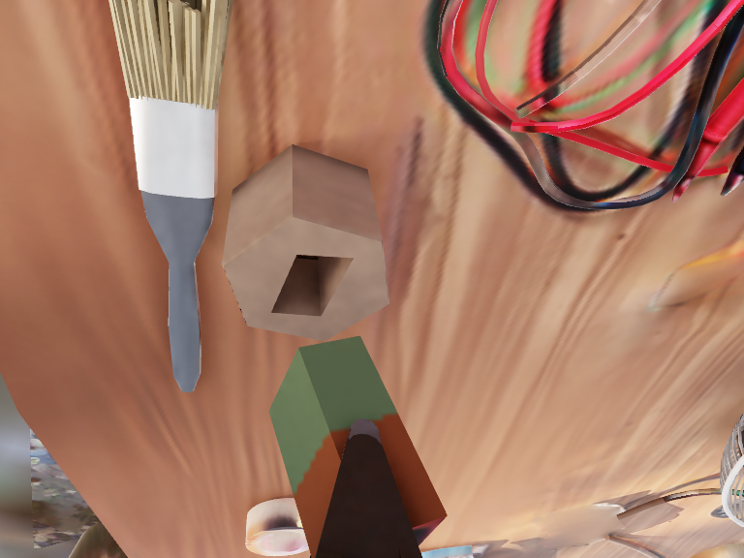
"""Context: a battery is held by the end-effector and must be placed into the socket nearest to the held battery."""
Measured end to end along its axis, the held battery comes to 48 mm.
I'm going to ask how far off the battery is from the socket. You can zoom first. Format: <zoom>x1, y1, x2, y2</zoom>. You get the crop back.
<zoom>180, 210, 480, 510</zoom>
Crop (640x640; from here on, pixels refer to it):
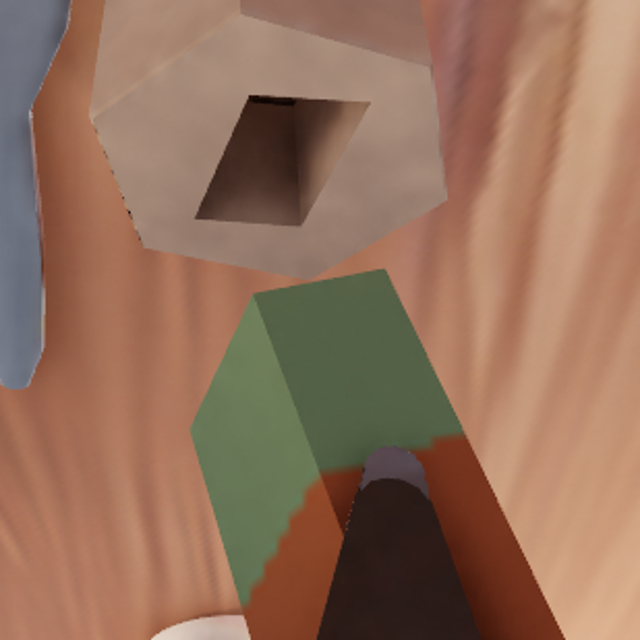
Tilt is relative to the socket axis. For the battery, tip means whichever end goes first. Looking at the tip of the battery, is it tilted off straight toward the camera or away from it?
Toward
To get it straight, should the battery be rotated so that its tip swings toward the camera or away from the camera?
Away from the camera
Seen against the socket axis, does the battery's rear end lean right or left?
right
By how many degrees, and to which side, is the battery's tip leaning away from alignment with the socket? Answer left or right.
15 degrees, left
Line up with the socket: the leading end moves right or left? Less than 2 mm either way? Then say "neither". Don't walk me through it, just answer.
neither
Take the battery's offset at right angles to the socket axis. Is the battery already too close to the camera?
Yes
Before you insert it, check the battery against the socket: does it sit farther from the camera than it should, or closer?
Closer
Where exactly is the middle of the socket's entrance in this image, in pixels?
(279, 162)
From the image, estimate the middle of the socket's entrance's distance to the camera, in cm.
16.3 cm
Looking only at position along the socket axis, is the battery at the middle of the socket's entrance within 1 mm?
no
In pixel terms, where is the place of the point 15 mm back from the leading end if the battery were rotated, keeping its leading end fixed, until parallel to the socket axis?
(288, 458)
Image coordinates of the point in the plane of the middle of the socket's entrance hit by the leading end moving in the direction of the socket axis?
(276, 153)
